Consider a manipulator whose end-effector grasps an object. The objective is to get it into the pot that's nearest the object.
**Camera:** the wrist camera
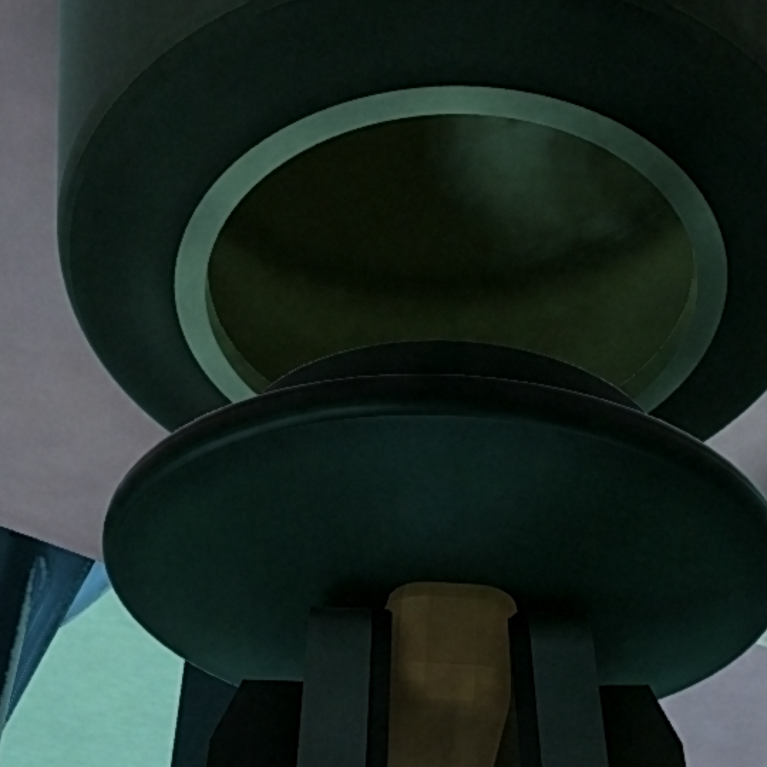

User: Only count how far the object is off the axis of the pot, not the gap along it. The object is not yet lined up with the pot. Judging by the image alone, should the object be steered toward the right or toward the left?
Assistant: Toward the right
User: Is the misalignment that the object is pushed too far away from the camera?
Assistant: No
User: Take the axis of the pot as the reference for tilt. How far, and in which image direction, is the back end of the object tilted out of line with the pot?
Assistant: 4° to the left
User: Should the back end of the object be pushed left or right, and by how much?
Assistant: Right, 4°
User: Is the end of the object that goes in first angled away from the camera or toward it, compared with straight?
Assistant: toward
